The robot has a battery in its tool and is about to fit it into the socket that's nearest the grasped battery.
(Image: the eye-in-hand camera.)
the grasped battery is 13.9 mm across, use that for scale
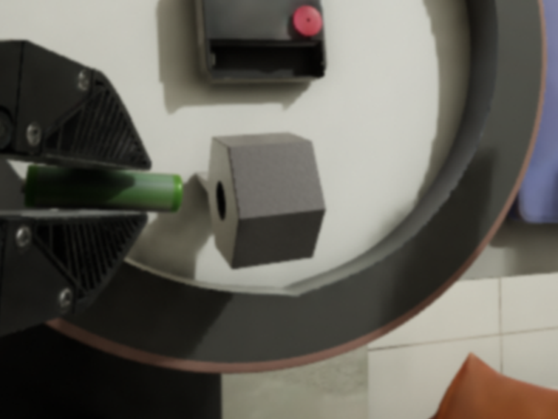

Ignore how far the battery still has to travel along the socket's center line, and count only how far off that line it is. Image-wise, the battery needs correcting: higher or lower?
Lower
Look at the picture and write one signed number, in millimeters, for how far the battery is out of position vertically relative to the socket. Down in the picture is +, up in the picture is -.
-4.0 mm
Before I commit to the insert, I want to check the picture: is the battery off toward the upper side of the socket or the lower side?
It's off toward the upper side in the picture.
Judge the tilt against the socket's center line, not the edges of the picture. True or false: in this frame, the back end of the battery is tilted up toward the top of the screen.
True
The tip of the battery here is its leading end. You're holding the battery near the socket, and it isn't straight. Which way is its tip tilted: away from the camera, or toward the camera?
away
